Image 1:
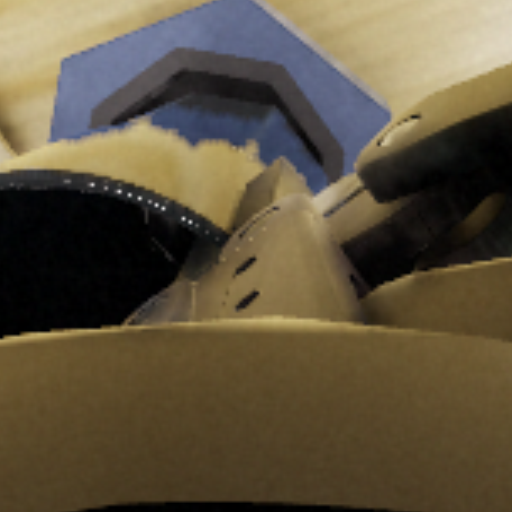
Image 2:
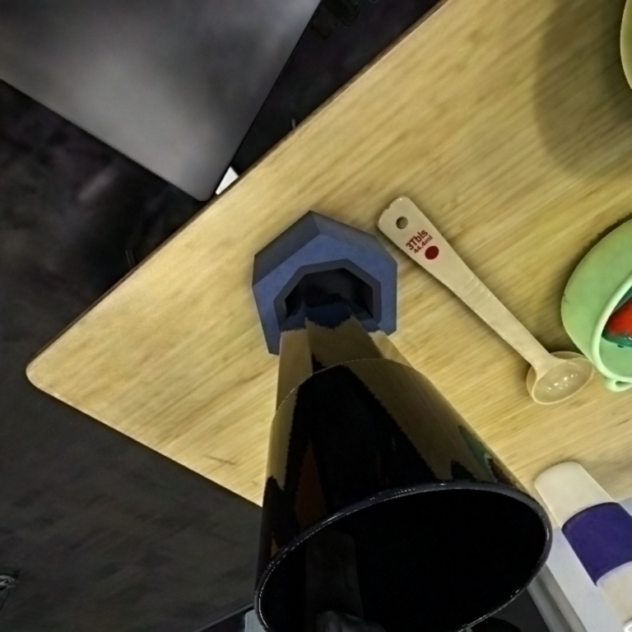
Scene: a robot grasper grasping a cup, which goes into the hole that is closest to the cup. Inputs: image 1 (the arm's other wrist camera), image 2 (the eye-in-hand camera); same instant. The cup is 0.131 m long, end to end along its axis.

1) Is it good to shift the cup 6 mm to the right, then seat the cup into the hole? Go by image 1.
No. That move goes the wrong way. Swing the cup's rear end 2 degrees to the right and 5 degrees toward the top of the picture, pivoting on its leading end. Move the cup 6 mm to the left. Then slide it straight in.
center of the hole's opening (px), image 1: x=209, y=183
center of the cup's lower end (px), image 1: x=220, y=199
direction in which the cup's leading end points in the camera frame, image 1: [0.12, -0.09, 0.99]
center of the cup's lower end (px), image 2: x=325, y=333
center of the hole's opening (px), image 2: x=329, y=311
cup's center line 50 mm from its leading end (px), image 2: x=343, y=385
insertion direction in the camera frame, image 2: [-0.13, -0.53, 0.84]
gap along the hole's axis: 23 mm
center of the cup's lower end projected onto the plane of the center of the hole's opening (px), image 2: x=320, y=313
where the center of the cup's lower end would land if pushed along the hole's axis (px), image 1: x=231, y=184
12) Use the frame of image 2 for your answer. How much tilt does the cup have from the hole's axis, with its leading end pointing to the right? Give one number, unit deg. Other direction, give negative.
-2
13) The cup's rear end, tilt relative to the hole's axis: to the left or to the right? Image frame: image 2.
right
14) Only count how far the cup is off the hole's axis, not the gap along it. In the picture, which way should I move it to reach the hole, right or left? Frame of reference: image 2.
right
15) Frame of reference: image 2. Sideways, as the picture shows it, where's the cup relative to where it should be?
Too far left
